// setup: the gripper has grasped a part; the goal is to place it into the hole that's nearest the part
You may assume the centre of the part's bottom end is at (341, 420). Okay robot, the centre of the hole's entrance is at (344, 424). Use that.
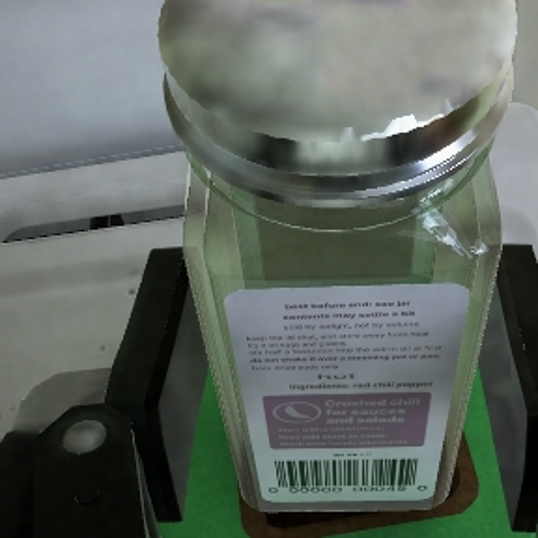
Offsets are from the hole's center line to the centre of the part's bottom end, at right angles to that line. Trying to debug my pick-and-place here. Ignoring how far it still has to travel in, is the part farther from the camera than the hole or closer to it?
Closer
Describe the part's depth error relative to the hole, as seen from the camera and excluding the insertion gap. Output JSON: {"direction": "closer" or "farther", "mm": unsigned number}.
{"direction": "closer", "mm": 2.0}
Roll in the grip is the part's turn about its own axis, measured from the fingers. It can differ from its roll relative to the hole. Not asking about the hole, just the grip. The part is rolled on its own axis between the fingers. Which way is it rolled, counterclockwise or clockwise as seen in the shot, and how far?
Counterclockwise, 2°
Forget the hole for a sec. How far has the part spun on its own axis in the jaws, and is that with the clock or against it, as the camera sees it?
2 degrees against the clock
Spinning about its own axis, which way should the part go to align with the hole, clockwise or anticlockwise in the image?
It should go anticlockwise.
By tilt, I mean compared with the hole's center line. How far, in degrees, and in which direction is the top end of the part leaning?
4° to the right
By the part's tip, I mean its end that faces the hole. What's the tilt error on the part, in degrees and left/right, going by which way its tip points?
4° left
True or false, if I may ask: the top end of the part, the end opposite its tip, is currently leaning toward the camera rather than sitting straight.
True
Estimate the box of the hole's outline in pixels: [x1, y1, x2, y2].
[239, 329, 466, 532]
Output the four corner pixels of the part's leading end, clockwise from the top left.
(247, 341), (430, 336), (449, 512), (242, 515)
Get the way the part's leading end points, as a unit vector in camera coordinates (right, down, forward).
[0.08, 0.59, 0.80]
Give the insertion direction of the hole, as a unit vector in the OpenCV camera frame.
[0.16, 0.65, 0.75]
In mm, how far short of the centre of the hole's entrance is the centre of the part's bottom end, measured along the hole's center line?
4.7 mm
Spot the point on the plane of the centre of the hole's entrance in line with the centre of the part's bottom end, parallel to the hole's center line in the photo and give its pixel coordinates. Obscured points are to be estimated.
(343, 432)
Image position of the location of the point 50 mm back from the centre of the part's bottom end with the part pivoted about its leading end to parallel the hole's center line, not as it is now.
(314, 264)
